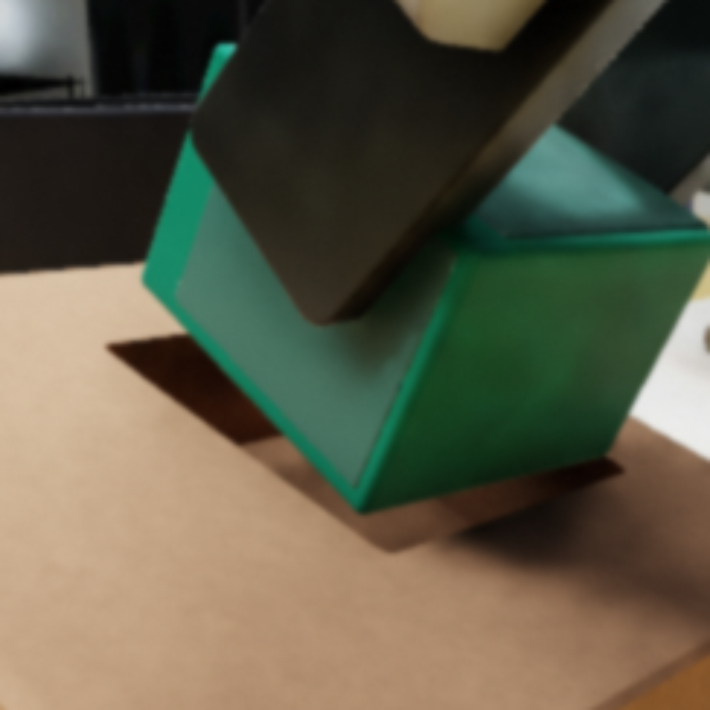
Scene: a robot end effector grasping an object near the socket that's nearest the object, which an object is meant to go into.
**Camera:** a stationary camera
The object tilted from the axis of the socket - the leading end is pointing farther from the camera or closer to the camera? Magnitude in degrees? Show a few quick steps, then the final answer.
Leading end at (374, 372)
10 mm back along its center line: (412, 284)
If it were straight, that would be at (402, 276)
The difference has a component of 3.7 px closer to the camera
At about 3.38 px/mm, that's 3.7 / 3.38 = 1.1 mm
Its rear end leans asin(1.1 / 10) = 6° that way, so its leading end points farther from the camera
Final answer: 6° farther
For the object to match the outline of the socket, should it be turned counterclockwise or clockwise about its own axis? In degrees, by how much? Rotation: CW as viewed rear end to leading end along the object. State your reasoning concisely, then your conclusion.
Across its leading end, its midline runs from (271, 273) to (495, 487)
Matched to the socket, that would run from (261, 274) to (505, 484)
So it's rolled about 5° clockwise
Final answer: 5° counterclockwise
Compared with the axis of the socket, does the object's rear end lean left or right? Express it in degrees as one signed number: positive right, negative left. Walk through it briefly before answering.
Leading end at (374, 372)
10 mm back along its center line: (412, 284)
If it were straight, that would be at (402, 276)
The difference has a component of 11.4 px right
At about 10.83 px/mm, that's 11.4 / 10.83 = 1.1 mm
Its rear end leans asin(1.1 / 10) = 6° that way, so its leading end points left
Final answer: +6
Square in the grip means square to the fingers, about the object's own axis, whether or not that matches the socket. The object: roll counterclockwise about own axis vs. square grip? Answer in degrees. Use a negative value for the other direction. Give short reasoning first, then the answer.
Across its leading end, its midline runs from (271, 273) to (495, 487)
Square in the fingers, that would run from (258, 274) to (507, 483)
So it's rolled about 6° clockwise
Final answer: -6
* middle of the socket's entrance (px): (370, 409)
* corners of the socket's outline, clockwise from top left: (98, 345), (359, 309), (631, 470), (387, 556)
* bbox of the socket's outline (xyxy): [98, 309, 631, 556]
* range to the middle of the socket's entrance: 13.1 cm
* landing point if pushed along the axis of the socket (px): (363, 408)
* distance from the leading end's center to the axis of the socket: 0.7 mm
